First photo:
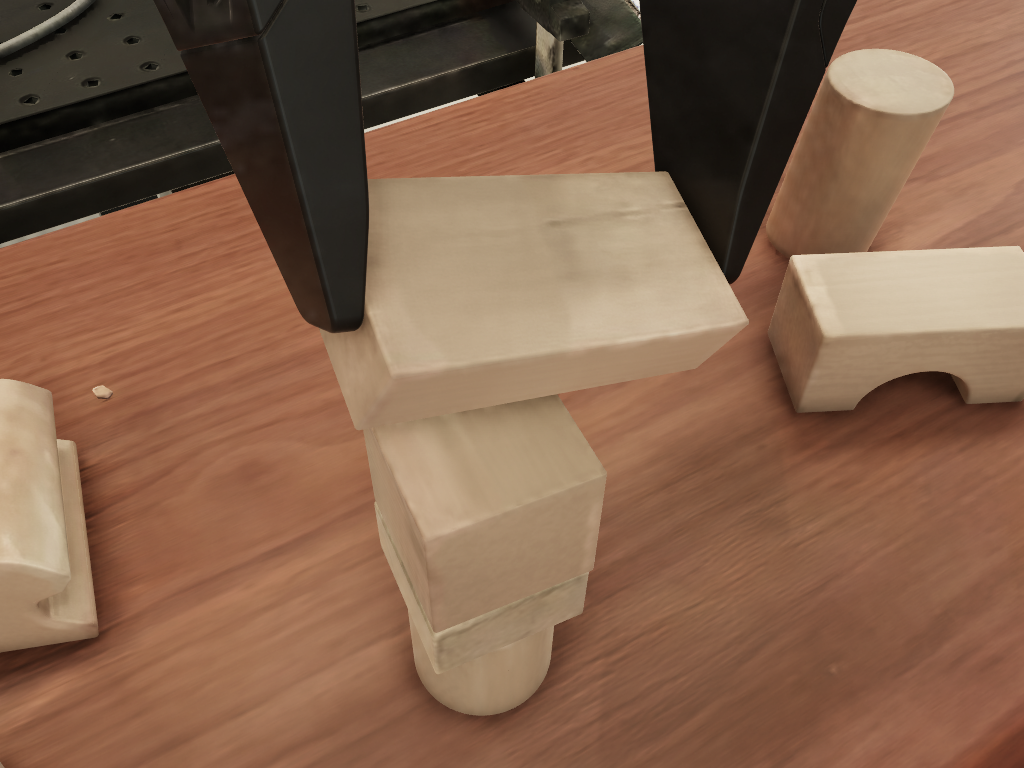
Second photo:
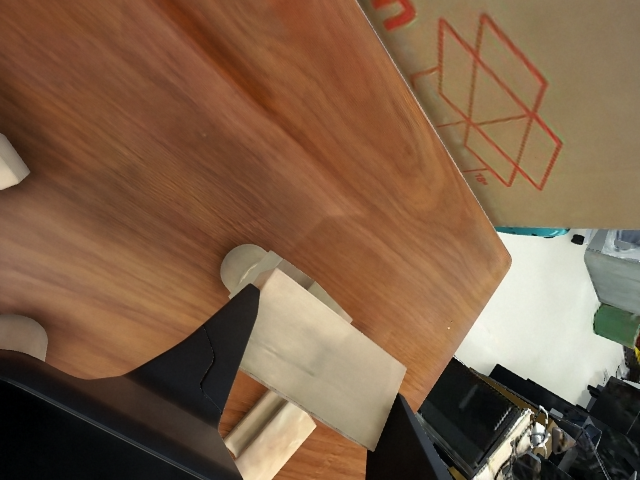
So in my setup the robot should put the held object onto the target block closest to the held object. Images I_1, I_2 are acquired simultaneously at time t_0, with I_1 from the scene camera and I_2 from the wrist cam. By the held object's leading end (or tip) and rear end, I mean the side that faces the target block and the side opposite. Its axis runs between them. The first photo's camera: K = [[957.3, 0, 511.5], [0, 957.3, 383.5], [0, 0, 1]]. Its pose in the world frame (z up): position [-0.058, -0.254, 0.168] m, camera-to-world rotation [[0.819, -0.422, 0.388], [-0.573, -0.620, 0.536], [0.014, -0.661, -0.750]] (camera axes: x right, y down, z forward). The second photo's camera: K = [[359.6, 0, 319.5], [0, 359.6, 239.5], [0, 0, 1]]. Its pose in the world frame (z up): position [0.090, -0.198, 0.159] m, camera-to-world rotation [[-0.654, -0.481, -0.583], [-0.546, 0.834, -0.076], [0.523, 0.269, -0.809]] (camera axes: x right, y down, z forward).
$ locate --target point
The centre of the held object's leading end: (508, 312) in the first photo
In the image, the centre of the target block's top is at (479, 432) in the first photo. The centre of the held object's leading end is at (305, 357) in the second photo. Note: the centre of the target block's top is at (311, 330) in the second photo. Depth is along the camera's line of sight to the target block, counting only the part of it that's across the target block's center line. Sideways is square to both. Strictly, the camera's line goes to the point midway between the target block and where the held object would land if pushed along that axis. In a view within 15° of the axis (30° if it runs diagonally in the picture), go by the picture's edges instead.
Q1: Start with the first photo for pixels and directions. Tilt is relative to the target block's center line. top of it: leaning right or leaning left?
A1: right
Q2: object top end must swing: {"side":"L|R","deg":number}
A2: {"side":"L","deg":24}
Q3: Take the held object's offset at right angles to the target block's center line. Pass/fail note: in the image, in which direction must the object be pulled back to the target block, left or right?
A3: Left
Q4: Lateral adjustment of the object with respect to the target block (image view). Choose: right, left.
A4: Left
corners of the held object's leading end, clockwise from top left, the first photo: (287, 245), (622, 224), (696, 369), (354, 432)
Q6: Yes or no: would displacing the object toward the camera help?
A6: Yes
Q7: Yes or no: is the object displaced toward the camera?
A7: No
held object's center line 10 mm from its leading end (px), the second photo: (320, 360)
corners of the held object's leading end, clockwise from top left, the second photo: (260, 271), (382, 363), (349, 439), (207, 349)
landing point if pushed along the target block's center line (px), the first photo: (507, 381)
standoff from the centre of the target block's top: 15.5 mm
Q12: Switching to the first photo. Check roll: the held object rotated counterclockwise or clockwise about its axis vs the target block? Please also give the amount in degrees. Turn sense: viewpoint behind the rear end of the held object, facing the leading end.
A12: counterclockwise, 1°
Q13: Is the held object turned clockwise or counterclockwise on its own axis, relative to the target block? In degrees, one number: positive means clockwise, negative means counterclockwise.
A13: -1
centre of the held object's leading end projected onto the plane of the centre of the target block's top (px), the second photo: (285, 335)
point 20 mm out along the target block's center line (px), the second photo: (340, 357)
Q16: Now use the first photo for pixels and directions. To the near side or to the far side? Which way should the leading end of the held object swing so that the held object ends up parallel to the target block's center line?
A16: near side
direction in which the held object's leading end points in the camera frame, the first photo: [-0.43, 0.48, 0.76]
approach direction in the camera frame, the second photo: [-0.52, -0.27, 0.81]
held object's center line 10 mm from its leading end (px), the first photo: (538, 274)
